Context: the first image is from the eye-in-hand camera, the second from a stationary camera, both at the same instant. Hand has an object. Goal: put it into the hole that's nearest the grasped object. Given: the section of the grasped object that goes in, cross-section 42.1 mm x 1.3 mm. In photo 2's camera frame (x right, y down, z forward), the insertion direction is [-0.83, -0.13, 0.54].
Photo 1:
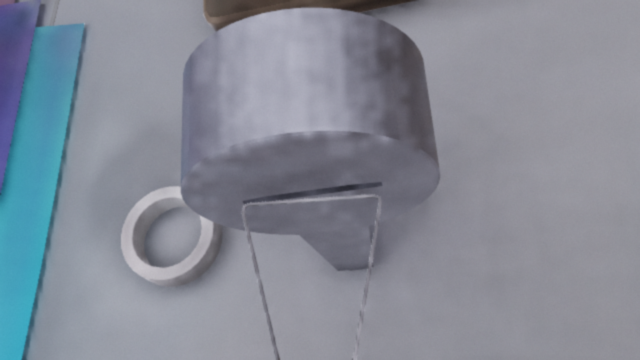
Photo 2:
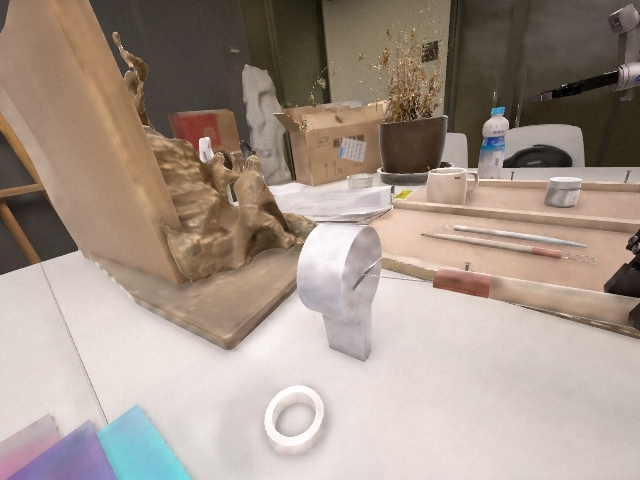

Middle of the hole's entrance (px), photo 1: (311, 192)
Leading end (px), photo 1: (311, 198)
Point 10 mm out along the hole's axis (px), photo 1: (313, 222)
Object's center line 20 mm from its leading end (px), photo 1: (314, 262)
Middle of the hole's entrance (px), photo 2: (364, 274)
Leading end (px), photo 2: (371, 265)
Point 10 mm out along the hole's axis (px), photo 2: (376, 277)
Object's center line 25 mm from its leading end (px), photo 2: (402, 270)
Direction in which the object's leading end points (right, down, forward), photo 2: [-0.83, -0.12, 0.55]
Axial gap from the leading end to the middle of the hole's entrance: 6 mm
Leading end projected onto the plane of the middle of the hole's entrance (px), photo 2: (365, 263)
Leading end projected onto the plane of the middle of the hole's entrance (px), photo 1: (310, 180)
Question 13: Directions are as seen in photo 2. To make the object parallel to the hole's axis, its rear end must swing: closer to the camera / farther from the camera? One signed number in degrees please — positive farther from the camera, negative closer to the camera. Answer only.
1
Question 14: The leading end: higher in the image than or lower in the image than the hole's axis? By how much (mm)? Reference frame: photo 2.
9 mm higher
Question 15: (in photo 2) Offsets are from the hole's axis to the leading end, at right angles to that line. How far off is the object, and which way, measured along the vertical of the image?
9 mm toward the top
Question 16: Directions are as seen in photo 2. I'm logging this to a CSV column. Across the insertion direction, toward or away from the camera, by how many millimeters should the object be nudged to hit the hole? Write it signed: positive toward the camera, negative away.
-4
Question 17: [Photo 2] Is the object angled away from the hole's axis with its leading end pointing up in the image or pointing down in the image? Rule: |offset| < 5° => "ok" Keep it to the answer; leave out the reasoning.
ok
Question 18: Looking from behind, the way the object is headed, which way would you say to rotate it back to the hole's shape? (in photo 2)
Counterclockwise.
